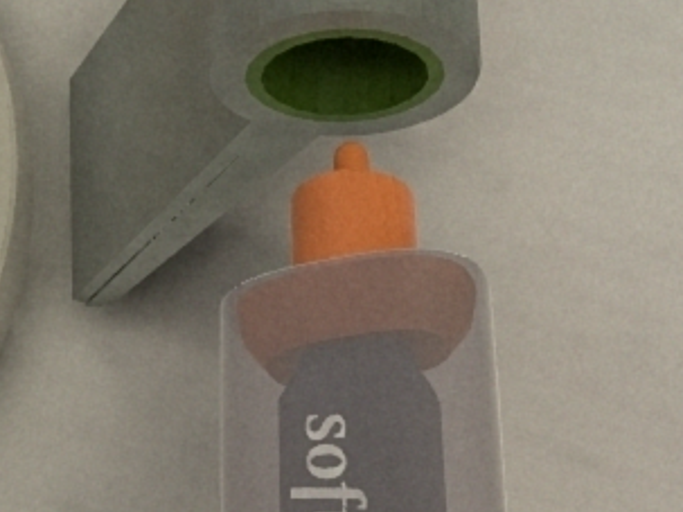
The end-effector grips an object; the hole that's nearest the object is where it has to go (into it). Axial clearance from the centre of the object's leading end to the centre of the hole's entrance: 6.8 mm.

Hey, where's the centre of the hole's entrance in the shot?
(345, 78)
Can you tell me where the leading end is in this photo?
(350, 144)
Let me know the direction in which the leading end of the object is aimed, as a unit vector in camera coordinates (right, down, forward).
[-0.06, -0.92, 0.39]
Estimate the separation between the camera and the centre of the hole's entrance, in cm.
17.2 cm
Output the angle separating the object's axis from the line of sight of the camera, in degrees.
55°
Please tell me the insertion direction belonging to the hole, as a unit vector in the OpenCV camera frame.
[-0.06, -0.98, 0.21]
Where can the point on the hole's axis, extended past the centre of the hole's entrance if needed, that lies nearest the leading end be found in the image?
(348, 143)
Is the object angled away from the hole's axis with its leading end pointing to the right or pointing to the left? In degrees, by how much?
Right, 1°
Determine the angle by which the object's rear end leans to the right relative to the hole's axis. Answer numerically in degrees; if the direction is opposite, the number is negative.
-1
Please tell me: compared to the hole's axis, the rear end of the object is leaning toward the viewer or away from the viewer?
Toward
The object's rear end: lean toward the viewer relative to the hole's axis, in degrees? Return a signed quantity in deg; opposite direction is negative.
11
